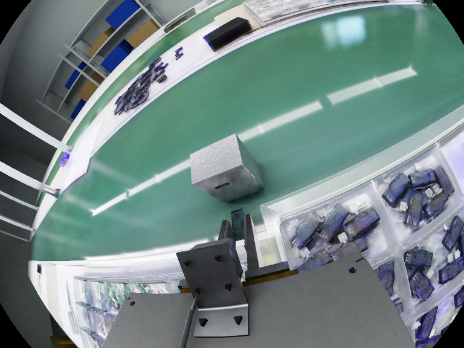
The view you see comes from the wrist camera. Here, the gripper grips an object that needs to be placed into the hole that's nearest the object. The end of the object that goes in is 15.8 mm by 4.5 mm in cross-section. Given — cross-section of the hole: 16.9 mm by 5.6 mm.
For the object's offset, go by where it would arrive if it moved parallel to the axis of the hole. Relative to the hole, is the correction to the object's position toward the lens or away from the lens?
Toward the lens

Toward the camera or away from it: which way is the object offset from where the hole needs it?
Away

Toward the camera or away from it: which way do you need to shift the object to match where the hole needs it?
Toward

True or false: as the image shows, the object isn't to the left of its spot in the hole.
True

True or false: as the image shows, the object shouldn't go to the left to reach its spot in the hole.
False

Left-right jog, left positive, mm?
11.6 mm
